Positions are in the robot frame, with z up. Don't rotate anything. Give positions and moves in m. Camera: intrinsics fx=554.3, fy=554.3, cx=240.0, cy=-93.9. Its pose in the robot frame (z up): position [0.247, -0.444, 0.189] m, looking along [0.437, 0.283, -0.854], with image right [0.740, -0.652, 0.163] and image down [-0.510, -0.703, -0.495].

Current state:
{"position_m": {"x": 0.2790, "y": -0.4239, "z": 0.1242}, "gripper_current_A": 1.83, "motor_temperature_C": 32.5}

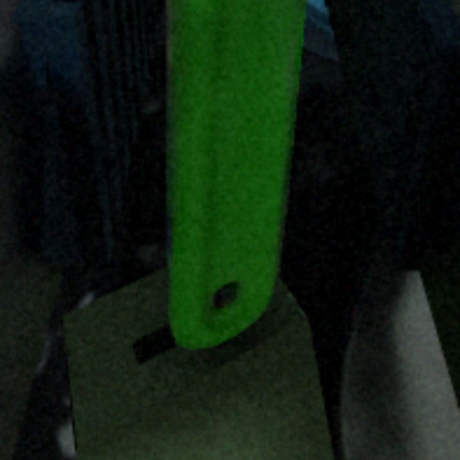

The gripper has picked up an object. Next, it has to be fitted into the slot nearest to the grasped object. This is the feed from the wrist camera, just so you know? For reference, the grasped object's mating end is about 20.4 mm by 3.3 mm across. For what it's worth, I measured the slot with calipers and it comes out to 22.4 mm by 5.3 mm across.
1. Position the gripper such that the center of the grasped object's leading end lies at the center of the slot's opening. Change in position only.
{"x": -0.0032, "y": 0.0035, "z": -0.0079}
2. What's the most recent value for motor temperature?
32.5 C
